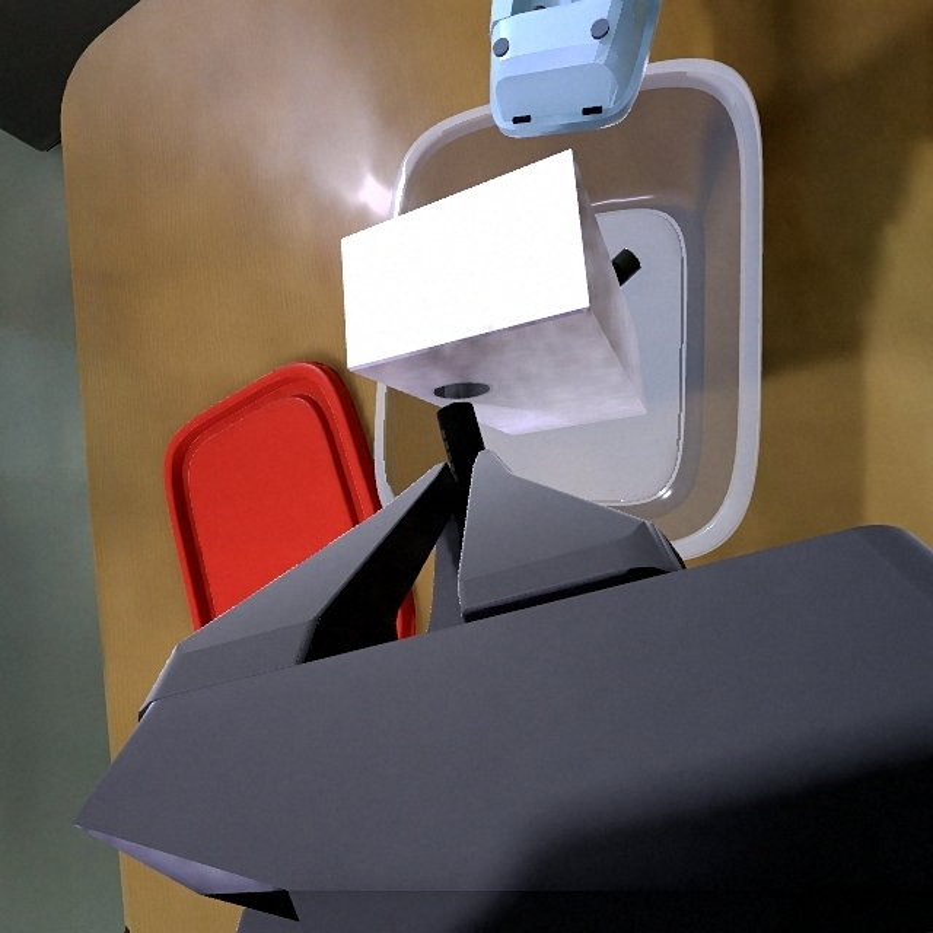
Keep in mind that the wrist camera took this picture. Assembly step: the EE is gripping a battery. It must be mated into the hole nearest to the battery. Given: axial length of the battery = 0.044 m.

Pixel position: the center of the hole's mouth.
[461, 391]

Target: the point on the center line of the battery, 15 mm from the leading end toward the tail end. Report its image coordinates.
[467, 457]

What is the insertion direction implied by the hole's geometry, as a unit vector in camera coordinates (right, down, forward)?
[-0.08, -0.99, 0.12]

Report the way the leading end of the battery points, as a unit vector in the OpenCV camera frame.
[-0.26, -0.94, 0.21]

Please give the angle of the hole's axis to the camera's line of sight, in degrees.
74.3°

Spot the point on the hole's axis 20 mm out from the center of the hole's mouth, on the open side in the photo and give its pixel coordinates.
[467, 465]

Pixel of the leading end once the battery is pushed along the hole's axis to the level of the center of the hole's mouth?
[451, 392]

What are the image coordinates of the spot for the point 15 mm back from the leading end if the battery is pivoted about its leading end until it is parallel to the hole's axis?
[457, 460]

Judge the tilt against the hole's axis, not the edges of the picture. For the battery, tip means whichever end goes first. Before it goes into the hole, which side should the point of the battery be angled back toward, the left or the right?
It should be angled back toward the right.

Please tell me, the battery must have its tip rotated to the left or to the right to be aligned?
To the right.

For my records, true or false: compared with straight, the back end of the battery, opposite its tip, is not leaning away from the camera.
True

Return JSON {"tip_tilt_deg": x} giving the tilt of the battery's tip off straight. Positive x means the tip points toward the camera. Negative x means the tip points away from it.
{"tip_tilt_deg": -5.2}
